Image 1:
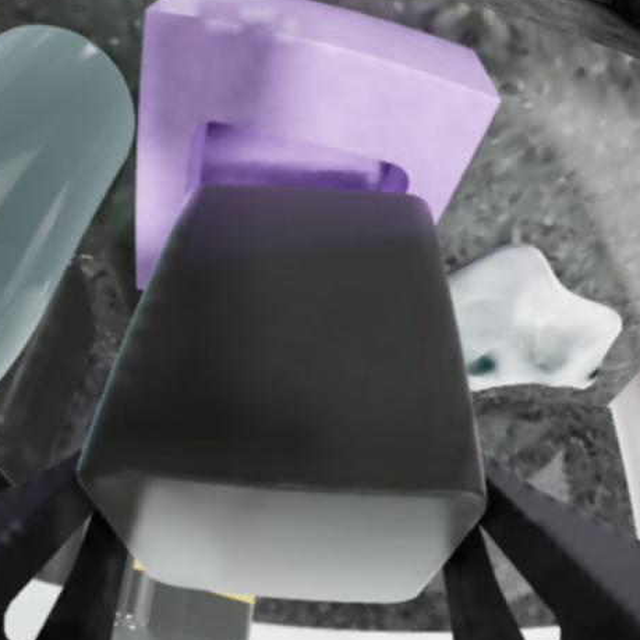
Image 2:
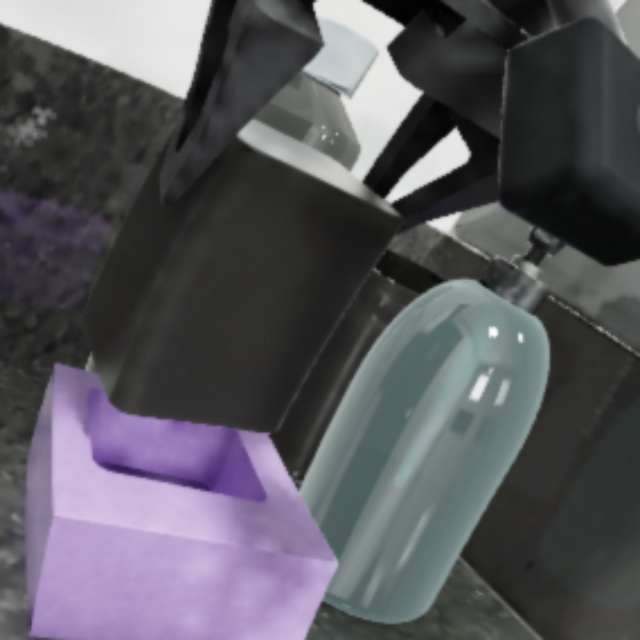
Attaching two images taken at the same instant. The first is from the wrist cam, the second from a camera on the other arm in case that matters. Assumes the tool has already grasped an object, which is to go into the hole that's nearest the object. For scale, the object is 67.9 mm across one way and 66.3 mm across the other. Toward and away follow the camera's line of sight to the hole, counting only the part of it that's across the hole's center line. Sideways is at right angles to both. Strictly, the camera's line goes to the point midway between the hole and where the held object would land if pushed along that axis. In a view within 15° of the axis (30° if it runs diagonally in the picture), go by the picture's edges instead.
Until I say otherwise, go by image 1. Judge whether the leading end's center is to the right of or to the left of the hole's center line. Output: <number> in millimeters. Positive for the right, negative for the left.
9.3
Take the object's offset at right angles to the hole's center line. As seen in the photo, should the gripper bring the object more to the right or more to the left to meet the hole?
It should bring it more to the left.
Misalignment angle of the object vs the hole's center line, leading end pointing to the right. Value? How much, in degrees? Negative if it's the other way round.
0
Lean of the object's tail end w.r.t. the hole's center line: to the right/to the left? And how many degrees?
0°
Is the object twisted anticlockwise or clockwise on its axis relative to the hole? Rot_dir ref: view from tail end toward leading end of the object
Anticlockwise
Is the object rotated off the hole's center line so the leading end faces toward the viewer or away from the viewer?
Away
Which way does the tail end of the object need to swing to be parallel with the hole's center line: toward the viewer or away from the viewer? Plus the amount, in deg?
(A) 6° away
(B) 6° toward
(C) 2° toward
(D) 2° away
A
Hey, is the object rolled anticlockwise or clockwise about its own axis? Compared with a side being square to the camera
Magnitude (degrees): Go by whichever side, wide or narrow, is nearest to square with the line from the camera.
3° anticlockwise
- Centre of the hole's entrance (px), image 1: [283, 224]
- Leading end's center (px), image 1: [305, 281]
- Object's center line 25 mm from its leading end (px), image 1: [299, 341]
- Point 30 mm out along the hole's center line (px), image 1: [272, 288]
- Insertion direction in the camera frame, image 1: [0.09, -0.79, 0.61]
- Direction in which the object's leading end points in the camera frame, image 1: [0.07, -0.72, 0.69]
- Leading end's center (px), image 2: [175, 373]
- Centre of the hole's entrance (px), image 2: [172, 442]
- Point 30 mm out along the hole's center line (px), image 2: [202, 367]
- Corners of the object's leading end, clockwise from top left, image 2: [76, 314], [223, 345], [283, 437], [112, 414]
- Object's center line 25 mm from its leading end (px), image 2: [205, 310]
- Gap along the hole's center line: 25.2 mm
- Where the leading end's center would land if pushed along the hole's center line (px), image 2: [150, 437]
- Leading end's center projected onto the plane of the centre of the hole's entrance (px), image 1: [310, 228]
